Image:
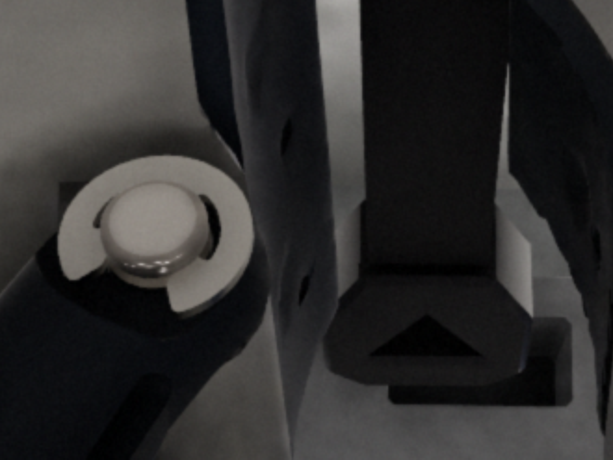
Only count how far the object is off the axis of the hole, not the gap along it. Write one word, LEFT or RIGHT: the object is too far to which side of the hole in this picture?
LEFT

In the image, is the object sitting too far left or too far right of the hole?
Left

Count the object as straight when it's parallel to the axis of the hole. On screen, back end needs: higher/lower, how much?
Lower, 11°

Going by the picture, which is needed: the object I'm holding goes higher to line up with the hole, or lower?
higher

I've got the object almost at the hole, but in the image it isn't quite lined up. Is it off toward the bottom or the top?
bottom
